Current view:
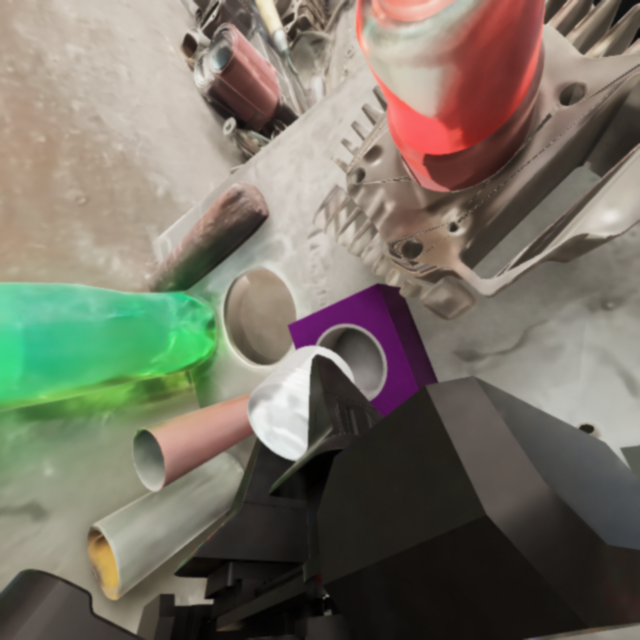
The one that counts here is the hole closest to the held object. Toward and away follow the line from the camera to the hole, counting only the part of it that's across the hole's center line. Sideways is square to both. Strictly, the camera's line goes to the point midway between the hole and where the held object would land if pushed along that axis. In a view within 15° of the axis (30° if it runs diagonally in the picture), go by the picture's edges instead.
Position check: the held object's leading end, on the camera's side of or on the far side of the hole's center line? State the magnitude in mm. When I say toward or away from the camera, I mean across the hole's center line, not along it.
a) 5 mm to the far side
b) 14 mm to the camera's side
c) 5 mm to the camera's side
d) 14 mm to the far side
d

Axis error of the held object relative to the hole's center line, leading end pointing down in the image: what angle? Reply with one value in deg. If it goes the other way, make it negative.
-18.3

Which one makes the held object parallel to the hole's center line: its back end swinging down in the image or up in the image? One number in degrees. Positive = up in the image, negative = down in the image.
18.3

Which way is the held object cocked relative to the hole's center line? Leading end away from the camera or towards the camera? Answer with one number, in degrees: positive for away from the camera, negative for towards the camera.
1.1

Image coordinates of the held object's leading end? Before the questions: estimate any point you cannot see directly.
[318, 379]

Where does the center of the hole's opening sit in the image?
[347, 364]

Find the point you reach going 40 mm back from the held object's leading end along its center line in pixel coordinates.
[288, 421]

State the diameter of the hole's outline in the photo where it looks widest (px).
76 px

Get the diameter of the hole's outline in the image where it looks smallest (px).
66 px

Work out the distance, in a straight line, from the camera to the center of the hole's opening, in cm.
17.8 cm

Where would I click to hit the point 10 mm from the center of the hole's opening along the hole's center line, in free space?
[339, 367]

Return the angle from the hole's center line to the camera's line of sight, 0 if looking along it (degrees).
28.5°

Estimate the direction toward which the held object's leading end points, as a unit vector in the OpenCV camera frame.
[0.36, -0.33, 0.88]

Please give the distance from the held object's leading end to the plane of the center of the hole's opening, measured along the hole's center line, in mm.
14 mm

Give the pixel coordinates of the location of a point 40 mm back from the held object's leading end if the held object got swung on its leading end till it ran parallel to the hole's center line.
[275, 398]

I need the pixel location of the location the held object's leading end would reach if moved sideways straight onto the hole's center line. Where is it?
[336, 368]
